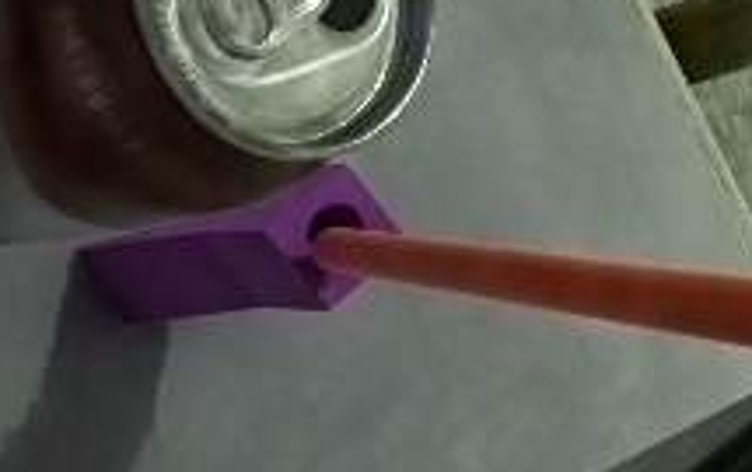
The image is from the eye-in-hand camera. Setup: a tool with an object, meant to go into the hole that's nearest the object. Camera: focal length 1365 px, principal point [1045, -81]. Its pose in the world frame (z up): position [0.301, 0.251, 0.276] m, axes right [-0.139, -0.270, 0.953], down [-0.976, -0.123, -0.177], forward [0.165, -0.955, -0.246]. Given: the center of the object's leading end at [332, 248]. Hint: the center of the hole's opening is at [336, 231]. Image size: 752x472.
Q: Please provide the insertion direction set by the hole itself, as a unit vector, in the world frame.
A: [0.06, -0.40, -0.91]
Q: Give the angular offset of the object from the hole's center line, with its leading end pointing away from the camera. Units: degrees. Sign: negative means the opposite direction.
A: 5
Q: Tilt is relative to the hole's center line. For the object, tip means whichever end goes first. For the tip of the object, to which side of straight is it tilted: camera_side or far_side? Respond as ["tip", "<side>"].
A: ["tip", "far_side"]
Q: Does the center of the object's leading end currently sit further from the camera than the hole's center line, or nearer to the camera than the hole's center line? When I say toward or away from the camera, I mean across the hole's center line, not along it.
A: Nearer
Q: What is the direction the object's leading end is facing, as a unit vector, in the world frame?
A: [0.10, -0.48, -0.87]
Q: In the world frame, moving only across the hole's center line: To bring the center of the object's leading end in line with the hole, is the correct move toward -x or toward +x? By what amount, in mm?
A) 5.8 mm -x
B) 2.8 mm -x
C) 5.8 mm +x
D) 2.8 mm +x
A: D
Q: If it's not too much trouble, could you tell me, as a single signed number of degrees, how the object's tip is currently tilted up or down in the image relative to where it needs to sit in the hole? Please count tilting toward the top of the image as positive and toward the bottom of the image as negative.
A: +3°
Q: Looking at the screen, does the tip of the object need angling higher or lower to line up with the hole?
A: Lower
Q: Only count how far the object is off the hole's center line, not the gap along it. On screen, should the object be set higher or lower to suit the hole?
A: higher
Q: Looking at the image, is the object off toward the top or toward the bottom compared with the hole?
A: It's off toward the bottom of the image.
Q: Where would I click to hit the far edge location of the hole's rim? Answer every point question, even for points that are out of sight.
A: [363, 231]
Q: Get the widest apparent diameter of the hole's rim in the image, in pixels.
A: 59 px
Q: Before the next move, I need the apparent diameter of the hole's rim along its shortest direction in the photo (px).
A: 52 px
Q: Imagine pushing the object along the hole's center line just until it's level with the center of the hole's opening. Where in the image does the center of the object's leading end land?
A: [323, 248]
